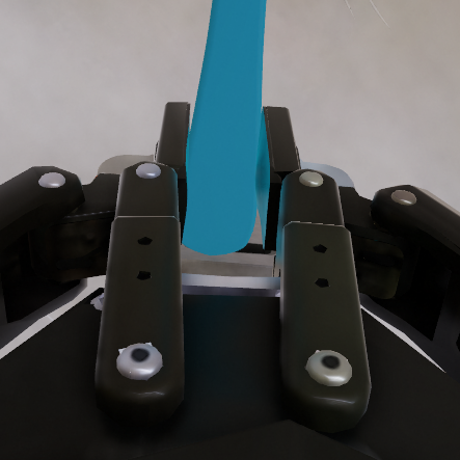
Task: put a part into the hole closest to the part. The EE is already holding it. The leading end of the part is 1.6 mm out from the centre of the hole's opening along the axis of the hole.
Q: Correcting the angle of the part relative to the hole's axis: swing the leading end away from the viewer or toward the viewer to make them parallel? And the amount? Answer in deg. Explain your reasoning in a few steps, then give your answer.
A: If it were straight, the part would be seen about 66° from end-on
It's seen about 51° from end-on
Its back end leans 66 - 51 = 15° toward the viewer, so its leading end points away from the viewer
=> toward, 15°

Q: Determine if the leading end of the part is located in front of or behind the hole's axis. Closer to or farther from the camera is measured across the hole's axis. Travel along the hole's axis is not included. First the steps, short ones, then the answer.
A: Leading end at (211, 251), hole at (230, 246)
Gap along the axis ≈ 1.6 mm
Pushed straight in, it lands at (211, 256)
Its miss has a component of 11.6 px toward the viewer
Scale that way ≈ 1.32 px/mm
Offset = 11.6 / 1.32 = 8.8 mm
=> in front

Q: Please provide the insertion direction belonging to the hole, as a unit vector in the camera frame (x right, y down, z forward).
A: [-0.10, 0.94, 0.32]

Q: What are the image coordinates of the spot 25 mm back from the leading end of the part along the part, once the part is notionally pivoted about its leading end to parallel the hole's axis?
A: (218, 173)
